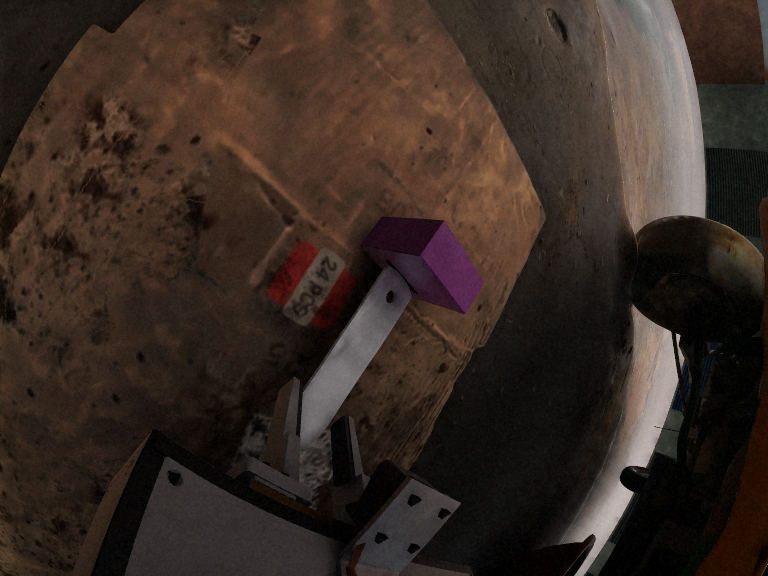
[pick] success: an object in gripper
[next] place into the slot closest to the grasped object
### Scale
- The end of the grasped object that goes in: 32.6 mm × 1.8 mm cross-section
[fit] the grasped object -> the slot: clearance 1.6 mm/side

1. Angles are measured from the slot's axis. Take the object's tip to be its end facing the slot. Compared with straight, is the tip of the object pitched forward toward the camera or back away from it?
The tip is pitched back away from the camera.
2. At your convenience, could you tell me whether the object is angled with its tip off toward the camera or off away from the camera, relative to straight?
Away
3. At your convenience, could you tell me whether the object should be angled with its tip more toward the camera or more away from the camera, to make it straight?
Toward
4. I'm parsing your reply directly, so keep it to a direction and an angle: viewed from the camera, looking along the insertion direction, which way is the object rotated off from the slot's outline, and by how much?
clockwise 5.3°
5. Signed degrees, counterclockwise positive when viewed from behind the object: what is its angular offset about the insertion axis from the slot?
-5.3
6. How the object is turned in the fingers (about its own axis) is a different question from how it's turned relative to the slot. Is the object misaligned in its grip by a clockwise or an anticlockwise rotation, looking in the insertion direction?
Clockwise
